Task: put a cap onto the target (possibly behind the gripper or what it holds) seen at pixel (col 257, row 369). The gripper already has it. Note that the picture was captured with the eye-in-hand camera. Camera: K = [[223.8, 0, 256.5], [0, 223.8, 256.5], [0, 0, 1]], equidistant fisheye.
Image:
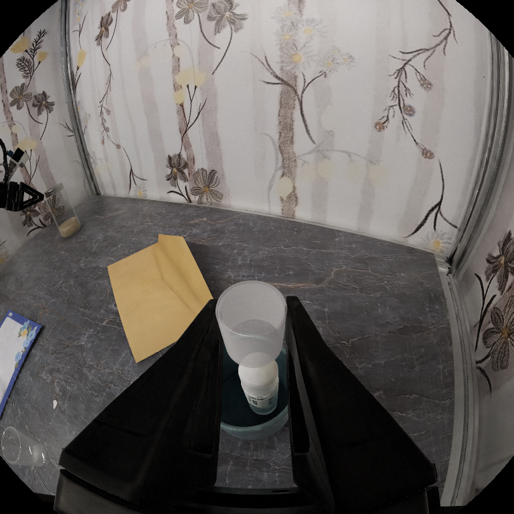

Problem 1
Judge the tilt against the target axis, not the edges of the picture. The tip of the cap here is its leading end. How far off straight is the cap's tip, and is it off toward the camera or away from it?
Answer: 3°, away from the camera
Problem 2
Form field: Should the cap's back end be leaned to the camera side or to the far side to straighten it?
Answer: The back end should be leaned 3° to the far side.
